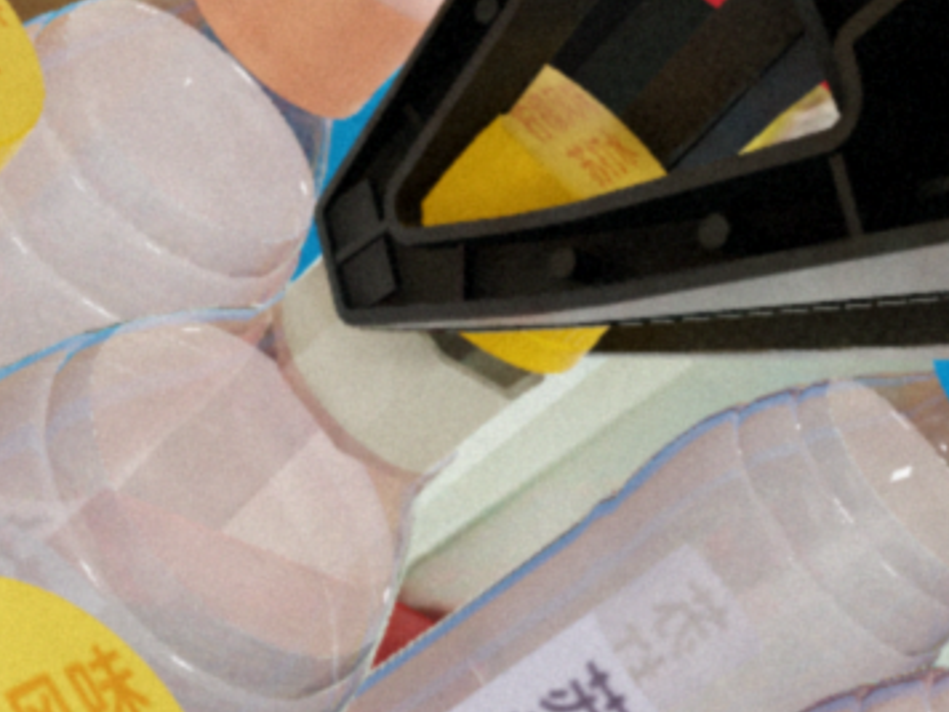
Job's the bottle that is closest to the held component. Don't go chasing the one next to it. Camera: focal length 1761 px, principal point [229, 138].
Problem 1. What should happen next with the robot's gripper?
Tilt the held component's tail end 6 degrees down in the image and 2 degrees toward the camera, pivoting on its leading end. Shift the held component 2.4 mm down in the image and 2.6 mm toward the camera. Then guide it straight on.
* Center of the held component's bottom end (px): [465, 262]
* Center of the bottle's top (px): [457, 298]
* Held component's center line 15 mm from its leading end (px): [556, 162]
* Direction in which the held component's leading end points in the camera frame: [-0.58, 0.71, 0.40]
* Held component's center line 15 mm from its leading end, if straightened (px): [566, 174]
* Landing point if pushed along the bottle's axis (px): [450, 275]
